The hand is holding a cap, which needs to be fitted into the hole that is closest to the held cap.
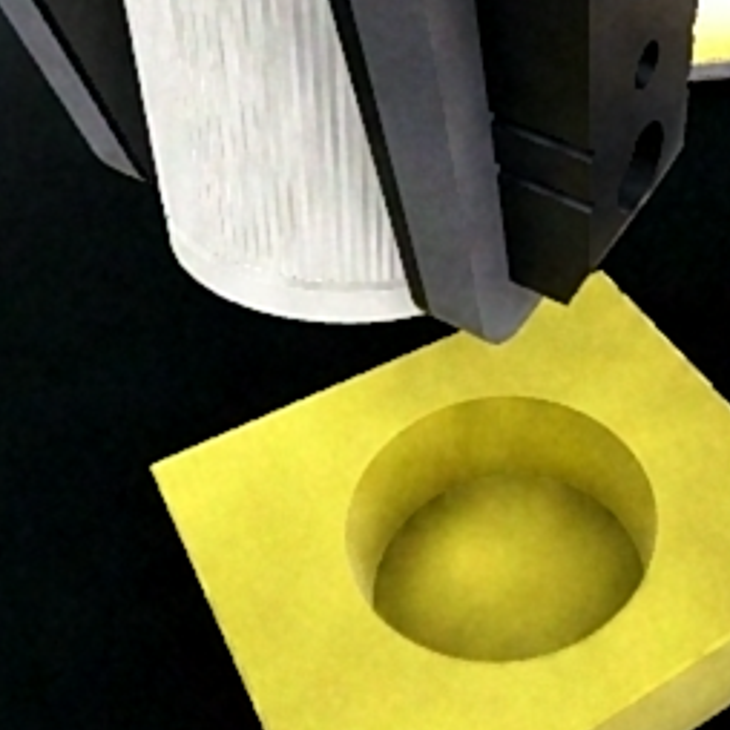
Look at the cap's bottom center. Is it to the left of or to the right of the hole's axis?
Left

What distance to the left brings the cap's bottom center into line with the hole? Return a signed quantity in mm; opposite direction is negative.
-9

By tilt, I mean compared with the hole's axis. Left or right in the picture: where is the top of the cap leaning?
Right

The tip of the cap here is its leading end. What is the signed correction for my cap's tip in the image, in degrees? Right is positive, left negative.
10°
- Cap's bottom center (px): (346, 230)
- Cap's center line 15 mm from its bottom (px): (339, 61)
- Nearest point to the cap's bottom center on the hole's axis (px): (487, 366)
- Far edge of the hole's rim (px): (476, 398)

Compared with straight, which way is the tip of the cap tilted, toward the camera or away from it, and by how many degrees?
Toward the camera, 9°

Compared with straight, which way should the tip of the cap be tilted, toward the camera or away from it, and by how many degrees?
Away from the camera, 9°
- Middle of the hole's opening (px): (502, 515)
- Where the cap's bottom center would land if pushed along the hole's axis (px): (386, 390)
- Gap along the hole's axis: 22 mm

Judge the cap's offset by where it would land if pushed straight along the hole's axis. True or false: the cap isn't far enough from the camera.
False

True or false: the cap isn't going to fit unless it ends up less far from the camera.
True
